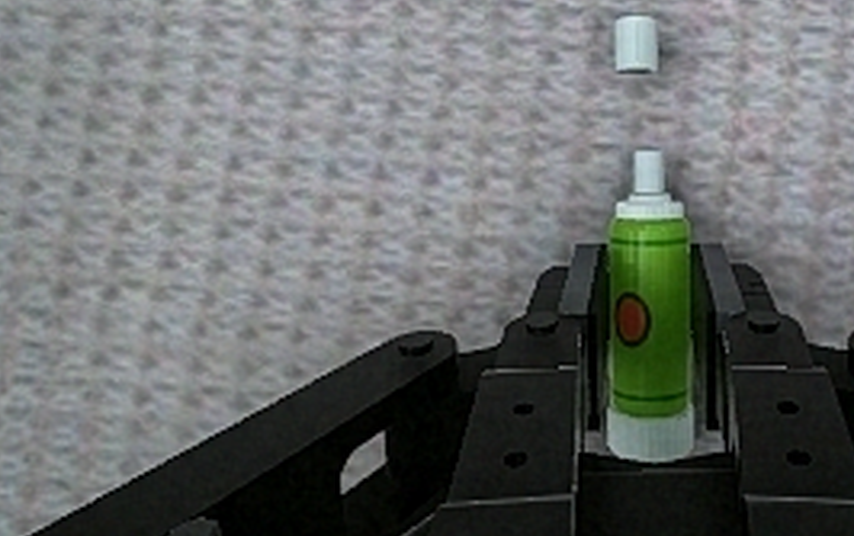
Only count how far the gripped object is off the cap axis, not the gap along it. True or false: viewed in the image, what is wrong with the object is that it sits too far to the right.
True
